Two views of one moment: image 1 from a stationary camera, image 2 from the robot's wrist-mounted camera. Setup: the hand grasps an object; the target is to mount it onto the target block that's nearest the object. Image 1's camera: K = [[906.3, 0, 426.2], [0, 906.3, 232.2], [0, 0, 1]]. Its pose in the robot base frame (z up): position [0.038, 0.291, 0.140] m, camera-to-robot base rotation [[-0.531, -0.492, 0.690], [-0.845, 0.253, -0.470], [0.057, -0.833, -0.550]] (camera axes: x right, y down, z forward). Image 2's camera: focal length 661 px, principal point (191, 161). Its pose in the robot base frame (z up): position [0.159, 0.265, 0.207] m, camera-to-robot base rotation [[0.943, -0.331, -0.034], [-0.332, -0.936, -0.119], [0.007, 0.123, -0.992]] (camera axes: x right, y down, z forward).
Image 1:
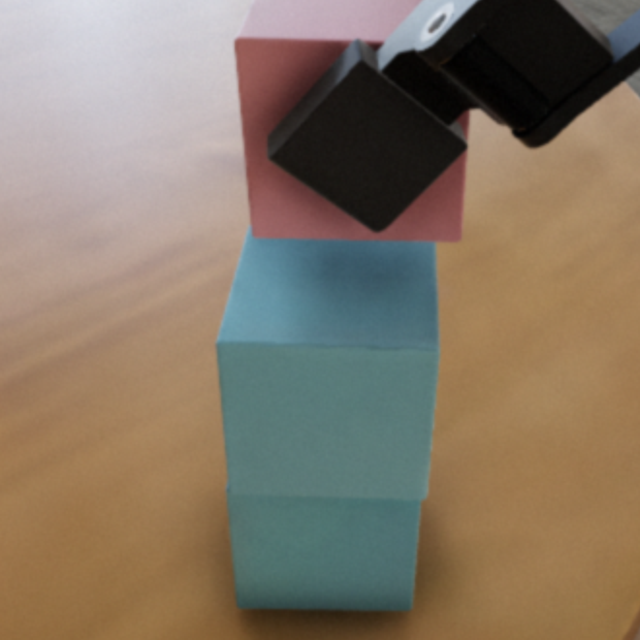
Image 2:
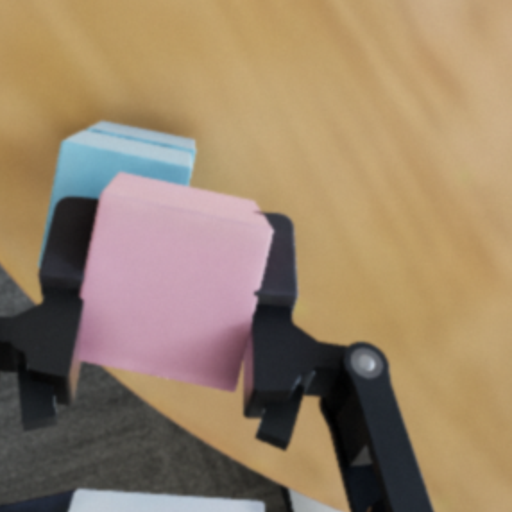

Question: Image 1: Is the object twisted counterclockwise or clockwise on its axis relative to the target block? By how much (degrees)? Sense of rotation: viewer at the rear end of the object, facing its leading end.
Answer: 0°
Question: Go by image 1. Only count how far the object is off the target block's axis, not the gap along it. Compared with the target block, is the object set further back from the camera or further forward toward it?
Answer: Further back
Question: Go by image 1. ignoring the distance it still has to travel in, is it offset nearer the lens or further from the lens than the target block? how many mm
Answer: further from the lens, 14.2 mm
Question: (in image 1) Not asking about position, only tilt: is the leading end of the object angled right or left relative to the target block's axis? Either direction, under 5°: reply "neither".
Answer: neither
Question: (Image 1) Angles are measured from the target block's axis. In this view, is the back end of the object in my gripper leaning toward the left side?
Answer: Yes
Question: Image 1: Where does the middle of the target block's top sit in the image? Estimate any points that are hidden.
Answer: (336, 280)
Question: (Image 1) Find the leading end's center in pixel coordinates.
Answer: (362, 187)
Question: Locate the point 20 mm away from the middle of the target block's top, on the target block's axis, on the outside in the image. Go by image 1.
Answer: (336, 161)
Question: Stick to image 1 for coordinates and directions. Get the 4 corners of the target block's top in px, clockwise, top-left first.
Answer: (247, 220), (436, 228), (441, 352), (213, 344)
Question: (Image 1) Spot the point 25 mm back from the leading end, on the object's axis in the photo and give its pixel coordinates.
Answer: (360, 35)
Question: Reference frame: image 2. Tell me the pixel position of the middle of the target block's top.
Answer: (114, 218)
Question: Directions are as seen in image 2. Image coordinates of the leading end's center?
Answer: (172, 253)
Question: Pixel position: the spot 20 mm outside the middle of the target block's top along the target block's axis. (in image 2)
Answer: (102, 239)
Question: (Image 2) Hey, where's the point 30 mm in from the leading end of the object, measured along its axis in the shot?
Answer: (169, 294)
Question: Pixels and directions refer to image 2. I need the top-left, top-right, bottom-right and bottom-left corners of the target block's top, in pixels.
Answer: (60, 139), (193, 167), (165, 295), (35, 269)
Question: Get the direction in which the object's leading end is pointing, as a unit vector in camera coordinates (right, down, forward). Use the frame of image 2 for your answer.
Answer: [-0.01, -0.10, 1.00]
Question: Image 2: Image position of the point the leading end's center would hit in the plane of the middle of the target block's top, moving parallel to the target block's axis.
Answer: (173, 244)
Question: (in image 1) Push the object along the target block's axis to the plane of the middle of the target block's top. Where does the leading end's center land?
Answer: (361, 228)
